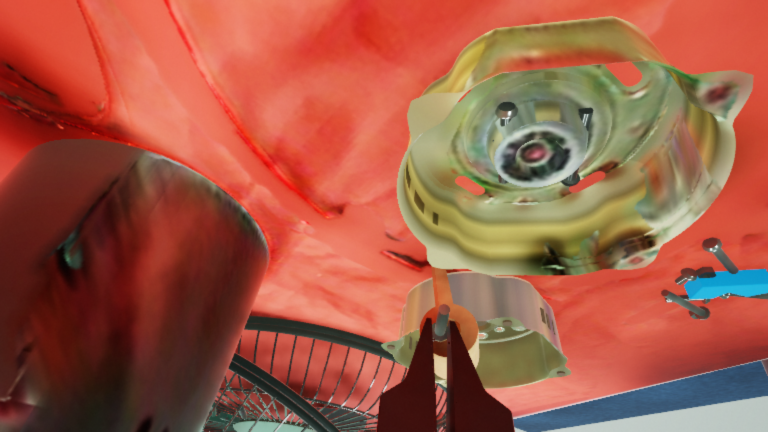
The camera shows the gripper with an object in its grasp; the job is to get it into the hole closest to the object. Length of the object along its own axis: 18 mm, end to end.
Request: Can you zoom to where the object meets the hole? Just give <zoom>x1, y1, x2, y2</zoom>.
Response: <zoom>390, 300, 500, 410</zoom>
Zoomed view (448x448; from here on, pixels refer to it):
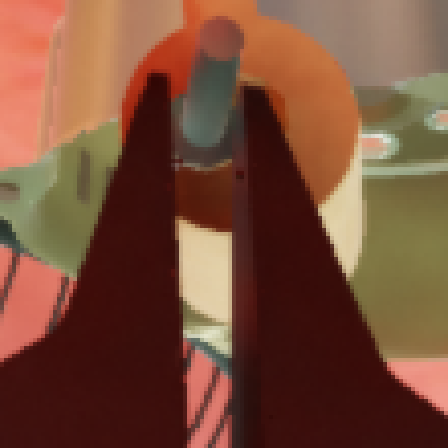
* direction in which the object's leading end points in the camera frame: [0.02, 0.63, 0.78]

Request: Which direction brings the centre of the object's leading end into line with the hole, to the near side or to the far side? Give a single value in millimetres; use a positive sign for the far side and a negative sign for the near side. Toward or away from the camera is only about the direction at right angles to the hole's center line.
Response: 3.2

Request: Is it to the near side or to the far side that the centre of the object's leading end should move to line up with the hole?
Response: far side
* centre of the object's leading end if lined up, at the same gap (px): (234, 95)
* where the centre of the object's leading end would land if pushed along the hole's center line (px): (204, 162)
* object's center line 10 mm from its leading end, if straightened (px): (189, 80)
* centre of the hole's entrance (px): (238, 119)

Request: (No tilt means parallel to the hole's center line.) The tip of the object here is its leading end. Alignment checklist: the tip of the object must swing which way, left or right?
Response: right
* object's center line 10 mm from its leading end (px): (211, 85)

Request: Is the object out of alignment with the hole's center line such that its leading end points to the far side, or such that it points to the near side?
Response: far side

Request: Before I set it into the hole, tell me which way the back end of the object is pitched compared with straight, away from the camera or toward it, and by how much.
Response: Toward the camera by 3°
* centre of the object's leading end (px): (200, 139)
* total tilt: 10°
